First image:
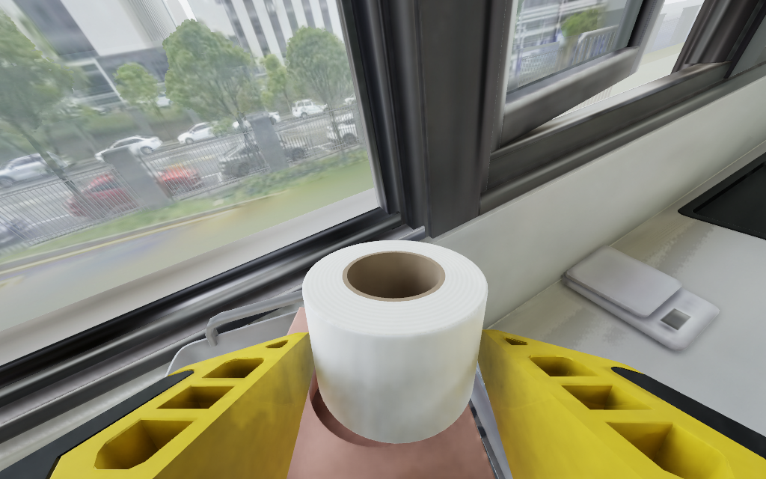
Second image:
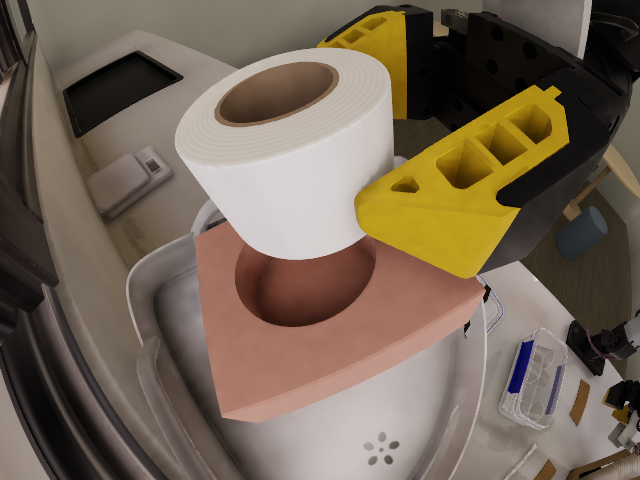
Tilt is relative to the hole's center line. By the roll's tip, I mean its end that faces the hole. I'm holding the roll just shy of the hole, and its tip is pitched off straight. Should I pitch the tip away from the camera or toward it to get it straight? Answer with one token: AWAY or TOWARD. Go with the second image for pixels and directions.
TOWARD
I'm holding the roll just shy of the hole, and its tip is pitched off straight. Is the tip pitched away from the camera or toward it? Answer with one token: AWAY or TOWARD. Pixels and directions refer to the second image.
AWAY
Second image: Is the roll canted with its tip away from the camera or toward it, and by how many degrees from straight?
Tip away from the camera, 7°
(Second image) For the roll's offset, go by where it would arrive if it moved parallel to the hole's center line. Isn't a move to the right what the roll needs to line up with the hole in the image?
No
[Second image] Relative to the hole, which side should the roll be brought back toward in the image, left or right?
Left
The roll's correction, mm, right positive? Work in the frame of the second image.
-14.0 mm
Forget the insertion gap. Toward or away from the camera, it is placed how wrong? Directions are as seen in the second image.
Too far away from the camera
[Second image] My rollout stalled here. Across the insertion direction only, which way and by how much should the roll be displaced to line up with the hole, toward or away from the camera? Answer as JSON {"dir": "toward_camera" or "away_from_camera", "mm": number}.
{"dir": "toward_camera", "mm": 7.7}
